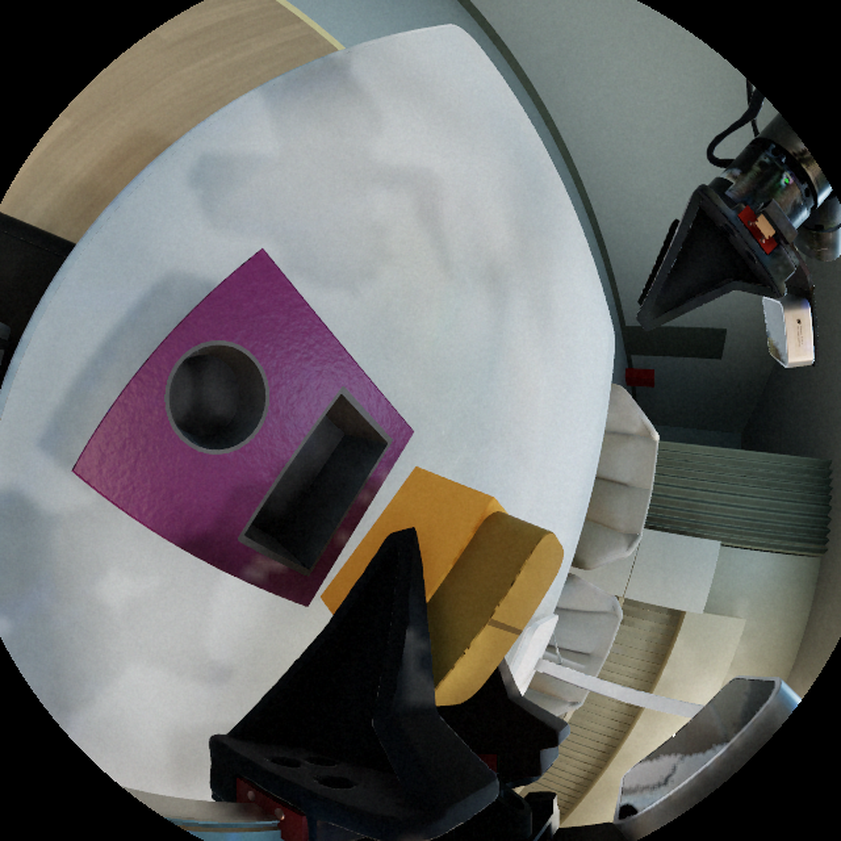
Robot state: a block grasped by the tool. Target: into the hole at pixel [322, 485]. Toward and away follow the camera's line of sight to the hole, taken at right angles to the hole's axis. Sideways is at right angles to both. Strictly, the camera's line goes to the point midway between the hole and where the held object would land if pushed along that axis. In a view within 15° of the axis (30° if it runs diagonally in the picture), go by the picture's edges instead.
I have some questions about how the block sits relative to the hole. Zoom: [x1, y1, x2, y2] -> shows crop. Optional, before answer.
[30, 170, 540, 680]
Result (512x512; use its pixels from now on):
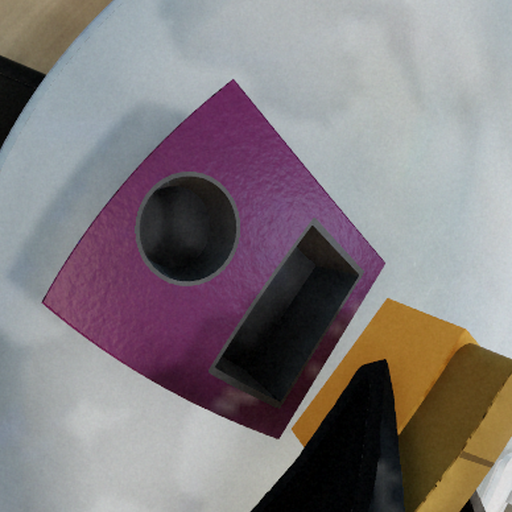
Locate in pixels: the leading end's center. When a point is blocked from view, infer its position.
x=363, y=380
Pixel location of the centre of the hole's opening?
x=293, y=317
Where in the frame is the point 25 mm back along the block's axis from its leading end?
x=405, y=411
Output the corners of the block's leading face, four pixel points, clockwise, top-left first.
x=387, y=296, x=426, y=335, x=344, y=450, x=289, y=429
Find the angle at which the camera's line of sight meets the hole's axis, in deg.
34
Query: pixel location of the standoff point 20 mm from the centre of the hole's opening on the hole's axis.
x=323, y=331
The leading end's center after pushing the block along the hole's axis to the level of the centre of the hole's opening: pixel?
x=331, y=363
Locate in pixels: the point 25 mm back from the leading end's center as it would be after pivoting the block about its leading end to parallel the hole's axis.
x=413, y=404
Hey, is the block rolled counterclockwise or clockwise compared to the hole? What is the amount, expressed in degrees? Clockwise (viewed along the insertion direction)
0°
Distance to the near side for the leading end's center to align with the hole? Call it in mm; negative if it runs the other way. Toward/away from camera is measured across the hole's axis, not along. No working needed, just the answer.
28.8
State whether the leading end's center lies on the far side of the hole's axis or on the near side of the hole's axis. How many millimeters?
28.8 mm to the far side
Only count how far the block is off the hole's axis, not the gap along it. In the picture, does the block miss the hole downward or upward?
It misses downward in the picture.
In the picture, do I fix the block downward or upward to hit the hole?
Fix it upward in the picture.
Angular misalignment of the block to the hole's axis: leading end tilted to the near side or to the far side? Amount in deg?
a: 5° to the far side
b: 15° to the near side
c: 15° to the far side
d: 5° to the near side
a
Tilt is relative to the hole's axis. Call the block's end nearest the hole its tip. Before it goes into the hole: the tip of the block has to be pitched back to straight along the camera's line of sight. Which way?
Toward the lens
